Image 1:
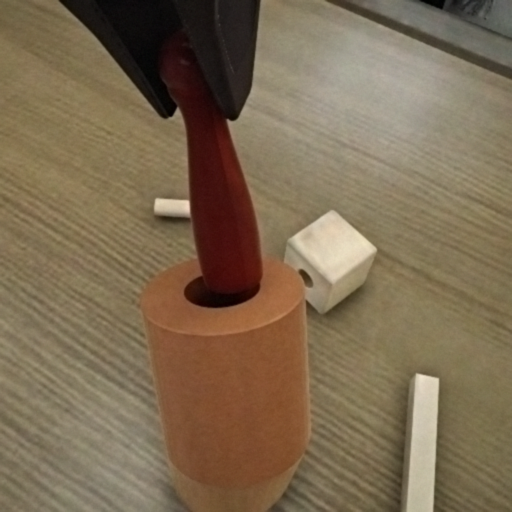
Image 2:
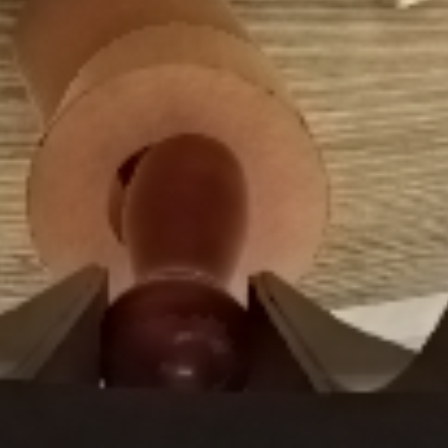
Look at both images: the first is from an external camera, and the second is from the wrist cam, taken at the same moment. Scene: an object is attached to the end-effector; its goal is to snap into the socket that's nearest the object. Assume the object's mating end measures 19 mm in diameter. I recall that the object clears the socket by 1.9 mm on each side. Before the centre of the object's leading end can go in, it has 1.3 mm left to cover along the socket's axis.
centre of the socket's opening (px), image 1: (222, 288)
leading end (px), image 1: (234, 278)
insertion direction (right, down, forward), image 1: [0.07, 0.90, 0.43]
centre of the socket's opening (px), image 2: (177, 205)
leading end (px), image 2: (190, 182)
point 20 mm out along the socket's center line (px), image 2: (177, 238)
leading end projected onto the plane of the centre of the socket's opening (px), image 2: (190, 180)
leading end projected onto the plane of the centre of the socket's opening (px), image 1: (234, 282)

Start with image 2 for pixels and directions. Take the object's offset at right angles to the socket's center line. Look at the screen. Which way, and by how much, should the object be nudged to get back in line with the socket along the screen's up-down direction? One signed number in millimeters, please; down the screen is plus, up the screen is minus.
+4 mm

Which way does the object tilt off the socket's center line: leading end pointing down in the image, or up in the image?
up

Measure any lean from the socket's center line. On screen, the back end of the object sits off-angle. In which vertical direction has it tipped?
Down

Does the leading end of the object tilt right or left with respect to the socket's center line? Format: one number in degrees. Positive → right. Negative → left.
+1

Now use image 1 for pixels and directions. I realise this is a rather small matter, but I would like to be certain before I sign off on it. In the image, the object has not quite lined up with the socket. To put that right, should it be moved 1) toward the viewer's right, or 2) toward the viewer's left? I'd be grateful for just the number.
2

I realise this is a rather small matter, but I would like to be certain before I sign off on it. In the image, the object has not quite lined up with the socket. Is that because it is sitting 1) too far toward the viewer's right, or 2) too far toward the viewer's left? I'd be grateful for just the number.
1
